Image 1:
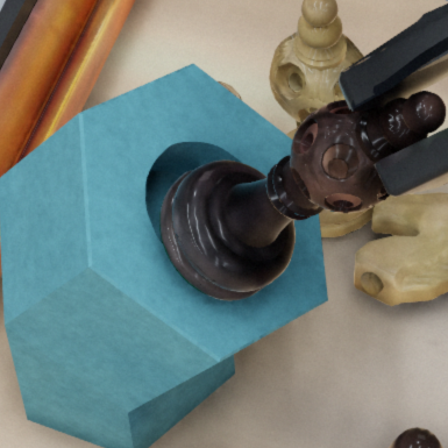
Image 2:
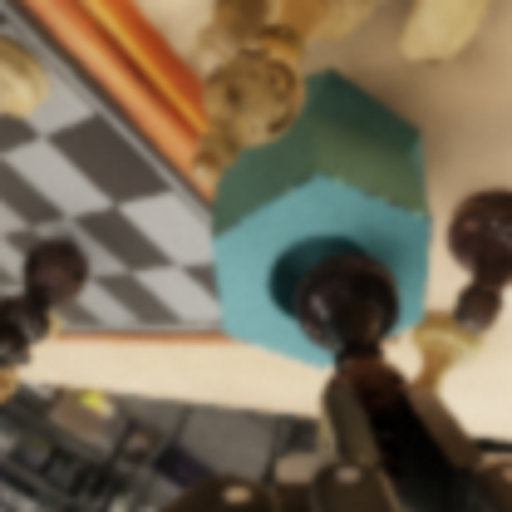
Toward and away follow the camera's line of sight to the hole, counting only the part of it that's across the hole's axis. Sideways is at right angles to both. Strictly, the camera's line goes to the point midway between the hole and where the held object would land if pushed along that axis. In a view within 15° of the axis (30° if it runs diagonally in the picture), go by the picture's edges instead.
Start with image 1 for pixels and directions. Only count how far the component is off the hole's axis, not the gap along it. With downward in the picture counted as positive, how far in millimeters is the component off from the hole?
+6 mm

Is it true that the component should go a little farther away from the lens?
Yes

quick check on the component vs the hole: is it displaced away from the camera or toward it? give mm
toward the camera, 4 mm

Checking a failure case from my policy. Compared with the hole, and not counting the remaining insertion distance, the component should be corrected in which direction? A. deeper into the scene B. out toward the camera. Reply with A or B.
A
